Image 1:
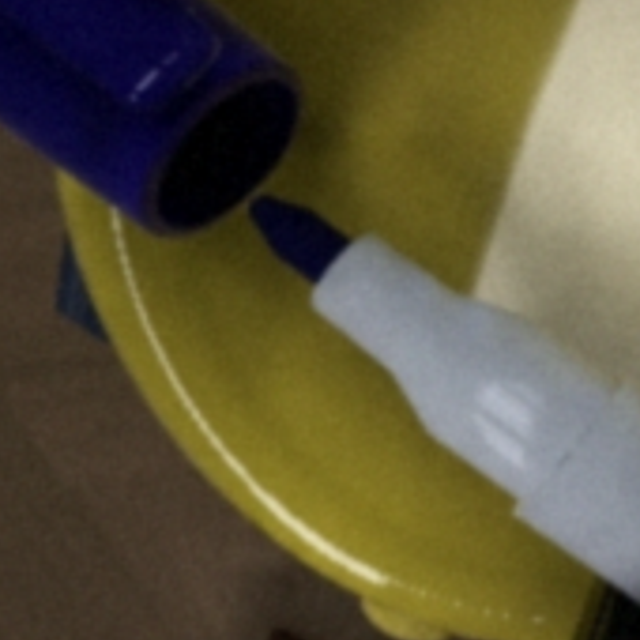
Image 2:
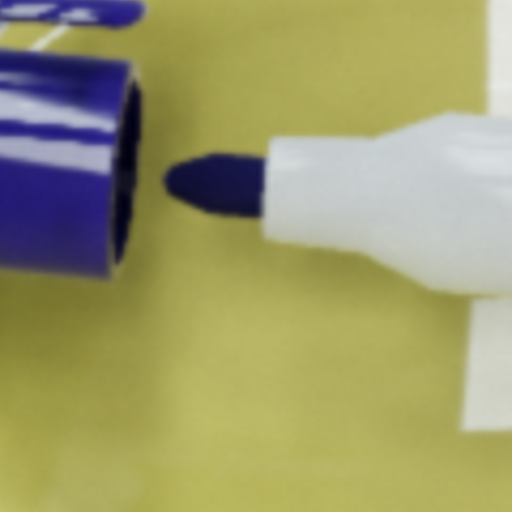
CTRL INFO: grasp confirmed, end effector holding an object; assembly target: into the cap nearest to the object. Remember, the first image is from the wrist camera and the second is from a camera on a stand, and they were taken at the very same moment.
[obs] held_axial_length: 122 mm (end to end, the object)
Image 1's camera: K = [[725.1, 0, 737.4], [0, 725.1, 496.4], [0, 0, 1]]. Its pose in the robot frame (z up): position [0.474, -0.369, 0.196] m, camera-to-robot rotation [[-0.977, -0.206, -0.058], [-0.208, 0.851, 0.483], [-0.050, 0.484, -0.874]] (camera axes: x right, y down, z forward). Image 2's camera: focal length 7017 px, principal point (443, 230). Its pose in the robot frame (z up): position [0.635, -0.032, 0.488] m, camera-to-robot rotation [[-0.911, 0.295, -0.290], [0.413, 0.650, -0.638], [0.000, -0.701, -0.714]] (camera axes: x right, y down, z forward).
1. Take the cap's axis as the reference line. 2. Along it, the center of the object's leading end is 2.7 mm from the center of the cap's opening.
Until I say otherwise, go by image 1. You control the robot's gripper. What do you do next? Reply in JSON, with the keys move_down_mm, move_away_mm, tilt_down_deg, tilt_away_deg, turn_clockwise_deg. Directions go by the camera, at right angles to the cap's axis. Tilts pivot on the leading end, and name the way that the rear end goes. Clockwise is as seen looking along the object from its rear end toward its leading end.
{"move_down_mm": -1.6, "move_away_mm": 0.2, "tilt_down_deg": 1, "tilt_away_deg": 1, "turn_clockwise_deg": 0}
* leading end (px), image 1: (251, 200)
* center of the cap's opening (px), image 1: (231, 156)
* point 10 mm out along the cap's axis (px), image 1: (355, 255)
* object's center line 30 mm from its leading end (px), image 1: (582, 453)
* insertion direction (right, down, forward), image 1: [-0.73, -0.60, -0.32]
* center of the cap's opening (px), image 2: (126, 172)
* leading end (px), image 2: (162, 179)
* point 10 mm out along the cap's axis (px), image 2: (267, 186)
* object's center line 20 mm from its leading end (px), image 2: (447, 202)
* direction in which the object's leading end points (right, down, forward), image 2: [-0.99, -0.08, 0.06]
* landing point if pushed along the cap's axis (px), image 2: (123, 175)
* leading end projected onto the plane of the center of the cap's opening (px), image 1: (215, 172)

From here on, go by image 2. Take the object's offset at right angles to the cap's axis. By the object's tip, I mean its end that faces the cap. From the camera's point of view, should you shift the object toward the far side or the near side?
The far side

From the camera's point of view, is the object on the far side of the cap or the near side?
The near side
